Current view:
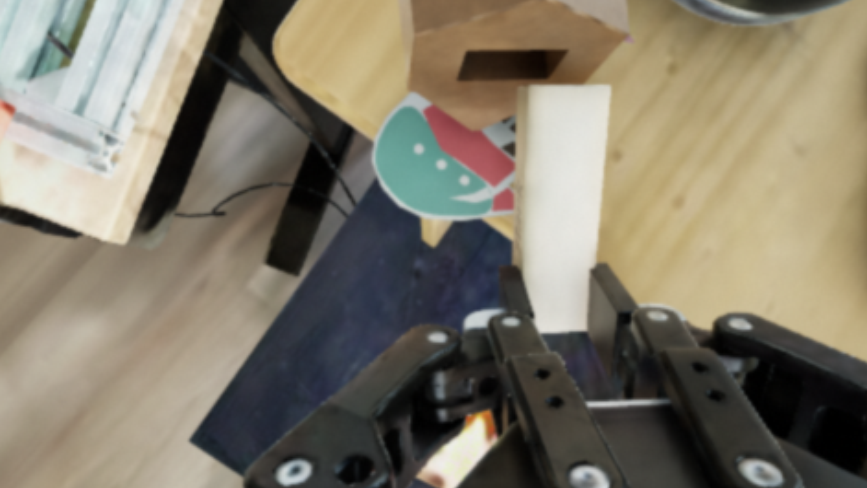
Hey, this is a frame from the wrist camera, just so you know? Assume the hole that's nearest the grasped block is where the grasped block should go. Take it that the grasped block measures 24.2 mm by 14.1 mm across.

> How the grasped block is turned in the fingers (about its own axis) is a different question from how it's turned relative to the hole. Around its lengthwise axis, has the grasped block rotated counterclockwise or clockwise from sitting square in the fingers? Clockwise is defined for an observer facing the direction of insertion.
clockwise
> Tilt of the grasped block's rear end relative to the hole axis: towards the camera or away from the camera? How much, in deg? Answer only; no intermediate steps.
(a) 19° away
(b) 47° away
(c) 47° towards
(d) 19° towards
a
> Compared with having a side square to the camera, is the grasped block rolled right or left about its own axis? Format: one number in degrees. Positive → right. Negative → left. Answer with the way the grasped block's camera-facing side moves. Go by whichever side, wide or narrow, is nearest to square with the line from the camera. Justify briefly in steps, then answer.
Across its leading end, its midline runs from (521, 85) to (602, 86)
Square to the camera, that would run from (520, 86) to (605, 85)
So it's rolled about 17° right
Answer: 17
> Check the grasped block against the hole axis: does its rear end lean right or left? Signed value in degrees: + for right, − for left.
-8
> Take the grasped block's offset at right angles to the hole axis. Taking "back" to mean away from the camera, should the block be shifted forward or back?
forward
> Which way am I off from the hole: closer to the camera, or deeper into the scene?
Deeper into the scene.
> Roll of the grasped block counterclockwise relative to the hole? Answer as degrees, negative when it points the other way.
3
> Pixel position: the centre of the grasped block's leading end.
(562, 86)
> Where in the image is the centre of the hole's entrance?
(510, 66)
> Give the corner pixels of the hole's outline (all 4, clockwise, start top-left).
(466, 50), (569, 49), (547, 79), (456, 81)
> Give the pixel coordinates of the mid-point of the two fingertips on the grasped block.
(550, 292)
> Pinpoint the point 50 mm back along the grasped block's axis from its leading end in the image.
(553, 253)
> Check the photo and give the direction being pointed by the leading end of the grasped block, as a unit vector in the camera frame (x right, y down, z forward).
[0.00, -0.93, -0.37]
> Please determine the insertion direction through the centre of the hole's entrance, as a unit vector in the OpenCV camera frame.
[-0.10, -0.99, -0.03]
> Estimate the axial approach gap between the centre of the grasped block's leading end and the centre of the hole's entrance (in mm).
6.0 mm
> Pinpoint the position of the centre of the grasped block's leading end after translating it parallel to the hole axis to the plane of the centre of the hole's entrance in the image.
(560, 65)
